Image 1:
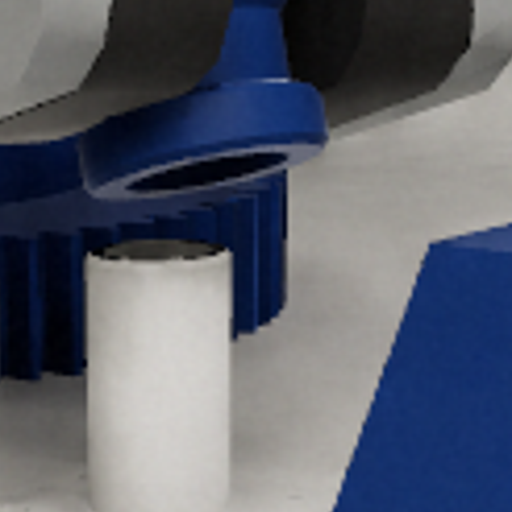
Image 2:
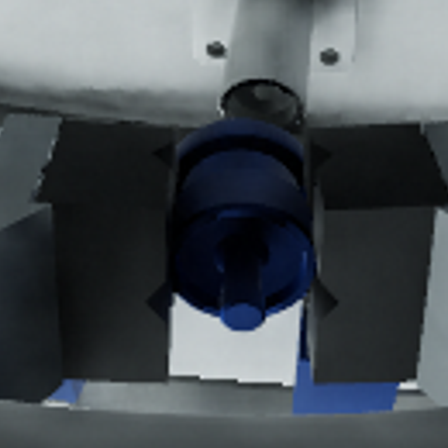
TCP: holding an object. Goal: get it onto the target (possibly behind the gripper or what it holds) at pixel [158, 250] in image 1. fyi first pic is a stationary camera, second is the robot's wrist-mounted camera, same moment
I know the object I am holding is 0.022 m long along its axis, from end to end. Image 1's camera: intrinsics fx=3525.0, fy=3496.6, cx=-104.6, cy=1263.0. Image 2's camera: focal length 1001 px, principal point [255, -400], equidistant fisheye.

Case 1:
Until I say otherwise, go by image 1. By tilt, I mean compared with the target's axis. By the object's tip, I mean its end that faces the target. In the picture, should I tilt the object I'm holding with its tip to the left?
Yes

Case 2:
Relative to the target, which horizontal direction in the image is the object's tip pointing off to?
Right

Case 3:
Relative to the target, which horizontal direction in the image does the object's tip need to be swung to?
Left

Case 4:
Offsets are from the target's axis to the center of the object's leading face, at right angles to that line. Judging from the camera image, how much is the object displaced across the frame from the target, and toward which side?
3 mm toward the right

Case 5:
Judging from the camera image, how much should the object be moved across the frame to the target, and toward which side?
3 mm toward the left

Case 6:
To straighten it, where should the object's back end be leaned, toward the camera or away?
It should be leaned toward the camera.

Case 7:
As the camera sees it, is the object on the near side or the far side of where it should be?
the near side

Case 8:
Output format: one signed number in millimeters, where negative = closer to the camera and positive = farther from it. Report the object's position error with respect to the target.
-4

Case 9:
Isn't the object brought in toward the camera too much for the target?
Yes
